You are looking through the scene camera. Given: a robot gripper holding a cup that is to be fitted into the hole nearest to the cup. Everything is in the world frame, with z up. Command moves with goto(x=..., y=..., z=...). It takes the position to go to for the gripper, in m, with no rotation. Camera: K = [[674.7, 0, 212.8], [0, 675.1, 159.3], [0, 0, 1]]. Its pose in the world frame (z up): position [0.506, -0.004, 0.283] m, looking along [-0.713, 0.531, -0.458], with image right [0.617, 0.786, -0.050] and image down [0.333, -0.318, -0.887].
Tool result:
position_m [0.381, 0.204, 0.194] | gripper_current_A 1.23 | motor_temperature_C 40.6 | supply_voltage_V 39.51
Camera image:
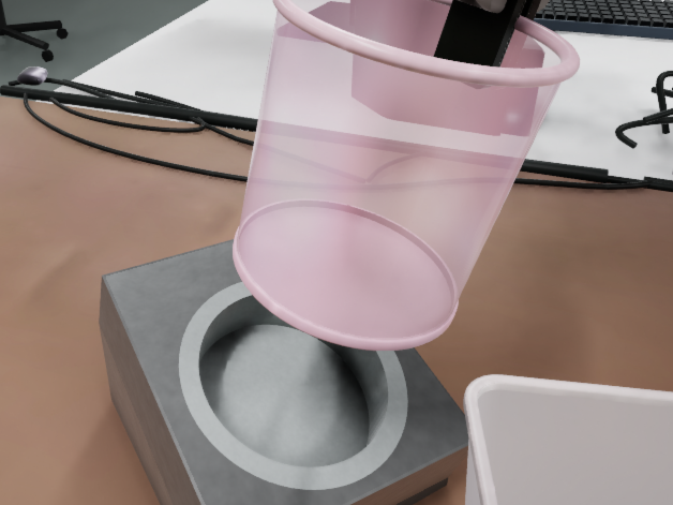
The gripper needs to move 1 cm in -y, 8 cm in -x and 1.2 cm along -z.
goto(x=0.301, y=0.194, z=0.182)

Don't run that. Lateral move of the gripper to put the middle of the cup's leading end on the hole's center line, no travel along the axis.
goto(x=0.380, y=0.203, z=0.194)
